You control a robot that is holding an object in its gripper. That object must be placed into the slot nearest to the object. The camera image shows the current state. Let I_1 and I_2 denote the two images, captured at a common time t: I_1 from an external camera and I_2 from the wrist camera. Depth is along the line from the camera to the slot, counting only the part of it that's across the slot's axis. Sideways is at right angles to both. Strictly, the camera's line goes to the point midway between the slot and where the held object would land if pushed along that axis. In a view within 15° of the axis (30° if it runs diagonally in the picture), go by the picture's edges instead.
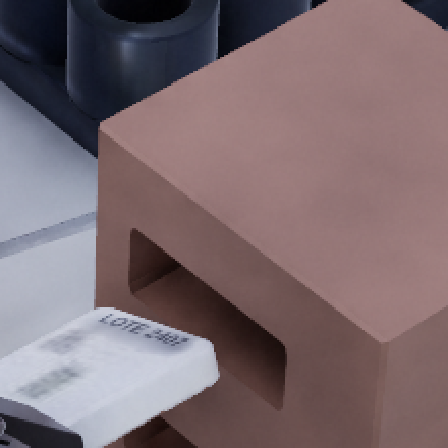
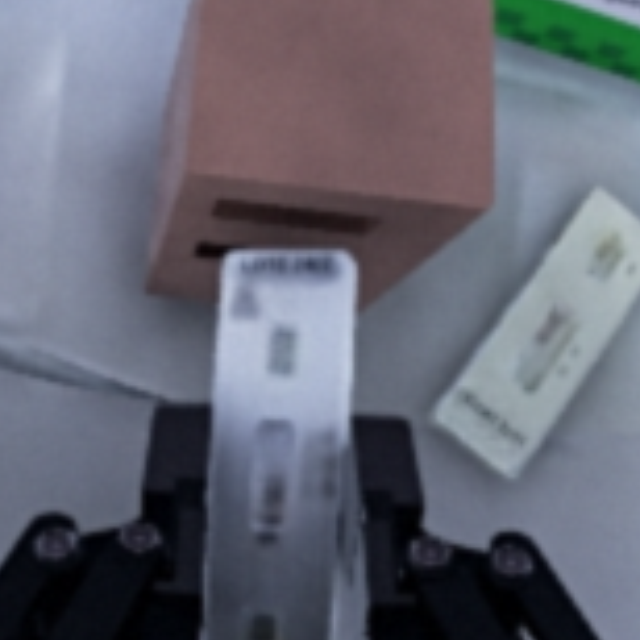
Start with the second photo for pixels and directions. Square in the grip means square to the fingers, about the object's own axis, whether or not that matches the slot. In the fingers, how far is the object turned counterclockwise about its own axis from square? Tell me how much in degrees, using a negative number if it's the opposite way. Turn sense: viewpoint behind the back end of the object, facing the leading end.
15
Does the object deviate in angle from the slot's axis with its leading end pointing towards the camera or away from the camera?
Away
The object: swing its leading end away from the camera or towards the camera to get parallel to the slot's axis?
Towards
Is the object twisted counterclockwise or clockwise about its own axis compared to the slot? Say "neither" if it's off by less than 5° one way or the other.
Counterclockwise
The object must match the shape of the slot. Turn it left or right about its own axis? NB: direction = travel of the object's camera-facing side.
Right
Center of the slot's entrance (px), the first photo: (205, 318)
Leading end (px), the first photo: (163, 339)
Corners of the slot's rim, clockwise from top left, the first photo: (130, 224), (287, 346), (282, 414), (128, 291)
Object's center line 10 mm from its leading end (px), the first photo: (94, 378)
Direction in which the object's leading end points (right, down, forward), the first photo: [0.76, -0.37, 0.53]
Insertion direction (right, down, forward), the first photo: [0.76, -0.40, 0.51]
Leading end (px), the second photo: (290, 253)
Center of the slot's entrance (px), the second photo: (295, 217)
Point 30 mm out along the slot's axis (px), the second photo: (281, 411)
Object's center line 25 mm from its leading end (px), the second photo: (279, 415)
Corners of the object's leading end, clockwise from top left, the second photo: (223, 249), (352, 249), (356, 258), (230, 258)
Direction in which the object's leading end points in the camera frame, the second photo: [0.08, -0.92, 0.38]
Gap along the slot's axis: 5.8 mm
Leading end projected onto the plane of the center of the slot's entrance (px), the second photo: (292, 217)
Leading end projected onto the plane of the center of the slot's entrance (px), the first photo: (203, 316)
